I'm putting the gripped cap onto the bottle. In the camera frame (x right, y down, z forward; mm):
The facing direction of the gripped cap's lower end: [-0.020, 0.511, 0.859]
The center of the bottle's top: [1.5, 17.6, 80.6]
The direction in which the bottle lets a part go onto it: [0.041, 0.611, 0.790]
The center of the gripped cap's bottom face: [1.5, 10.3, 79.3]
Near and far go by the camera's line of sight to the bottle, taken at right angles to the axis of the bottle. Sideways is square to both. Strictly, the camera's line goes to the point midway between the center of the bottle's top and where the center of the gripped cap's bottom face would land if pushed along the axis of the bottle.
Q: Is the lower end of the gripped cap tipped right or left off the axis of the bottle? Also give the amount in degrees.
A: Left, 3°

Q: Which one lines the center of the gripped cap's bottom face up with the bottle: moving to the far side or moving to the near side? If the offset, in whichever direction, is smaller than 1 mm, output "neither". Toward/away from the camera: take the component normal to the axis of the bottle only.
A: Near side

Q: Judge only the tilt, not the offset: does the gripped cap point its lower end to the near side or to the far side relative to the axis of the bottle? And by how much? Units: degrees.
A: Far side, 7°
